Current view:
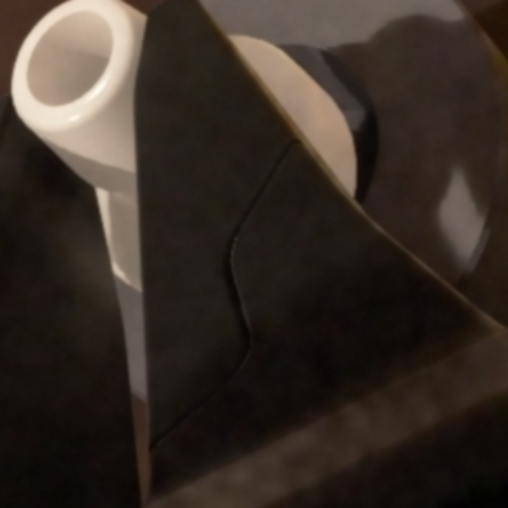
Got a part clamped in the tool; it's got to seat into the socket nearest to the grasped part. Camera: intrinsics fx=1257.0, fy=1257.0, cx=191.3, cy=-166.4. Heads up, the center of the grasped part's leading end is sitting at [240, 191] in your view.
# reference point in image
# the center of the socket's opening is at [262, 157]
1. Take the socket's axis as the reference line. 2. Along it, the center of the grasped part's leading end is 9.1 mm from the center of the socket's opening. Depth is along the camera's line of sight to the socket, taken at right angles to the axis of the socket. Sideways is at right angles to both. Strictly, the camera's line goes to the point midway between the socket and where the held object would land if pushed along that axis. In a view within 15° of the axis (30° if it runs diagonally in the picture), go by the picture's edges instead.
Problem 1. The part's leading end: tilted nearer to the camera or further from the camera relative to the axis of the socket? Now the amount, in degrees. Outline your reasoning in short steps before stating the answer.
If it were straight, the part would be seen about 38° from end-on
It's seen about 37° from end-on
Its tail end leans 38 - 37 = 1° nearer to the camera, so its leading end points further from the camera
Final answer: Further, 1 degree
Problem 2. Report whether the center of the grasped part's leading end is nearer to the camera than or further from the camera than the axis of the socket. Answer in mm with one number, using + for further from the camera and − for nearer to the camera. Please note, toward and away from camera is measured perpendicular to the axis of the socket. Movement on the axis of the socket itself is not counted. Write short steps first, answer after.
Leading end at [240, 191], socket at [262, 157]
Gap along the axis ≈ 9.1 mm
Pushed straight in, it lands at [285, 226]
Its miss has a component of 59.3 px nearer to the camera
Scale that way ≈ 8.1 px/mm
Offset = 59.3 / 8.1 = 7.3 mm
Final answer: -7.3
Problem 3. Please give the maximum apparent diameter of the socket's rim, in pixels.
255 px
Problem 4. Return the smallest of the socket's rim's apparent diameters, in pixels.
202 px
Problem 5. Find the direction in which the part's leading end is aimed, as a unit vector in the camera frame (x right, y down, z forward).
[0.51, 0.56, 0.65]
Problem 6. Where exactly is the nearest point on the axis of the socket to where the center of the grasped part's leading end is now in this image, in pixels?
[218, 120]
